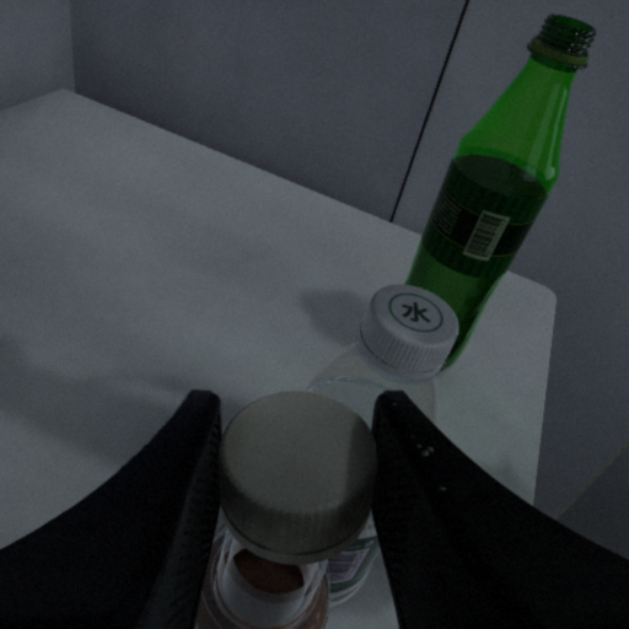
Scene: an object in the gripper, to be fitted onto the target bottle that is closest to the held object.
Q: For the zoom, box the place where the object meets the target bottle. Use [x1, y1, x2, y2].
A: [220, 379, 470, 629]
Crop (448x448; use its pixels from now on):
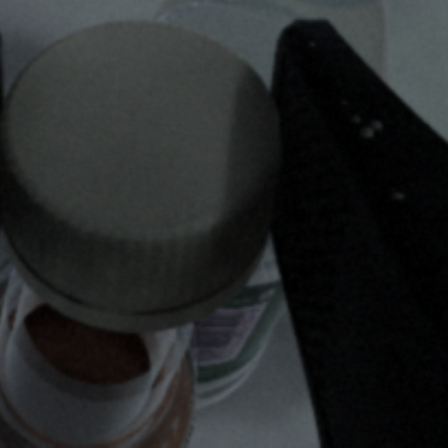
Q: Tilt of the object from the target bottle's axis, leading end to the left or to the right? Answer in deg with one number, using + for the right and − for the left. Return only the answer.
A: +10
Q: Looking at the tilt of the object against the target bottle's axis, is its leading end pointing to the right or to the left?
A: Right
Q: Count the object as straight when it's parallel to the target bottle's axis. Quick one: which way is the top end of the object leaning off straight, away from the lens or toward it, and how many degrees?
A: Away from the lens, 2°
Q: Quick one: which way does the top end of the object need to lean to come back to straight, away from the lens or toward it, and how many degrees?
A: Toward the lens, 2°
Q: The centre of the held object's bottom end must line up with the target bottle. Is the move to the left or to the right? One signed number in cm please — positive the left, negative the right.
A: +0.01
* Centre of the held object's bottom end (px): (136, 205)
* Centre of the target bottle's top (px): (101, 302)
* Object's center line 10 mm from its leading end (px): (139, 150)
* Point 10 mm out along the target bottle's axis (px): (114, 265)
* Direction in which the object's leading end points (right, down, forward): [-0.05, 0.80, 0.60]
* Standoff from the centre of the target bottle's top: 2.39 cm
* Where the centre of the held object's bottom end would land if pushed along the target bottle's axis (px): (102, 300)
